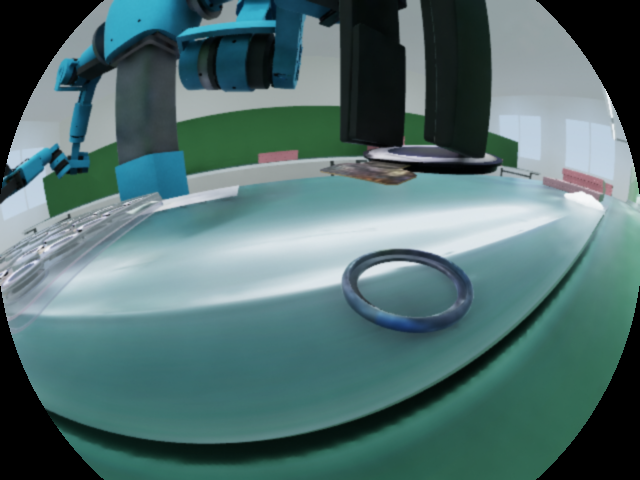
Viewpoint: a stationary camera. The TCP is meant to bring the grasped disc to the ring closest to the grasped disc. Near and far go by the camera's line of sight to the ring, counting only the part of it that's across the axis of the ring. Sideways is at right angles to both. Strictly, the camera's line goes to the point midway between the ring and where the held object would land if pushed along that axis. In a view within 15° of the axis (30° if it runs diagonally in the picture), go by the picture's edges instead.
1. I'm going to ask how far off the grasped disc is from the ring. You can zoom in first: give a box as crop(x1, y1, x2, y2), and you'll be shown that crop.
crop(250, 70, 550, 370)
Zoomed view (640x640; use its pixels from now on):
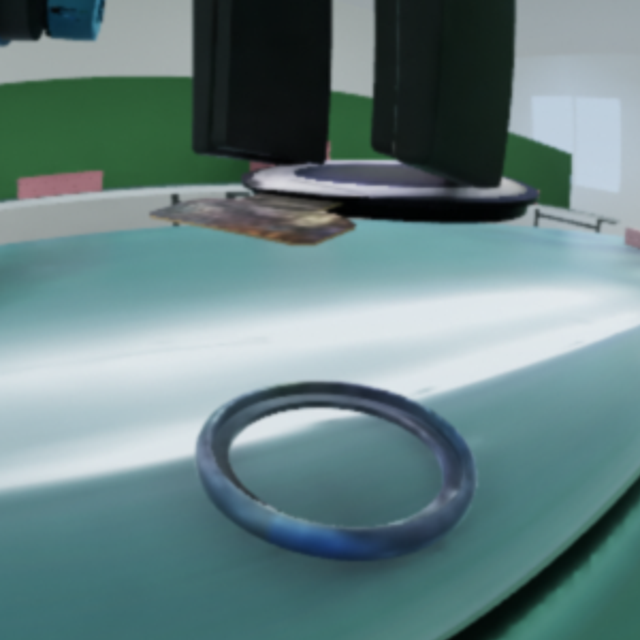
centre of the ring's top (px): (340, 438)
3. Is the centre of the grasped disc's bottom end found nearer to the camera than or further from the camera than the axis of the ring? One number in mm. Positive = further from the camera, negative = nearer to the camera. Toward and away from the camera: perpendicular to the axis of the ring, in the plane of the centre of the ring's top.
-4
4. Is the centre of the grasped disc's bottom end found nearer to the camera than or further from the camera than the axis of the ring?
nearer
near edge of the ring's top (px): (321, 535)
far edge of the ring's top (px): (349, 379)
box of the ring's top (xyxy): [196, 378, 477, 539]
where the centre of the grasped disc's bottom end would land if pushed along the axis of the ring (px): (341, 451)
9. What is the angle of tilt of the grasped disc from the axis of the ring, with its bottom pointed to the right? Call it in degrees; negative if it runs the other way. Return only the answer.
+2
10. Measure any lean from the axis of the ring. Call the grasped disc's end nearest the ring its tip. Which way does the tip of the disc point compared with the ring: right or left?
Right
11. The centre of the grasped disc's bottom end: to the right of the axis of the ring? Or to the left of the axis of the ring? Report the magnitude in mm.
0 mm
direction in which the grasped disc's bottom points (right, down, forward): [0.14, 0.87, 0.47]
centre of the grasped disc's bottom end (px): (364, 197)
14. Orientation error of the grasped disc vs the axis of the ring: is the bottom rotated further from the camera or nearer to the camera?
further
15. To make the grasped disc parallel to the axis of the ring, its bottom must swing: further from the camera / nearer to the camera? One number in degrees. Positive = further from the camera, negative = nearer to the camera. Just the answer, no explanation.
-7
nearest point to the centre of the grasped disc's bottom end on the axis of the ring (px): (361, 196)
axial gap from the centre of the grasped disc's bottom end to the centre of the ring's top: 39 mm
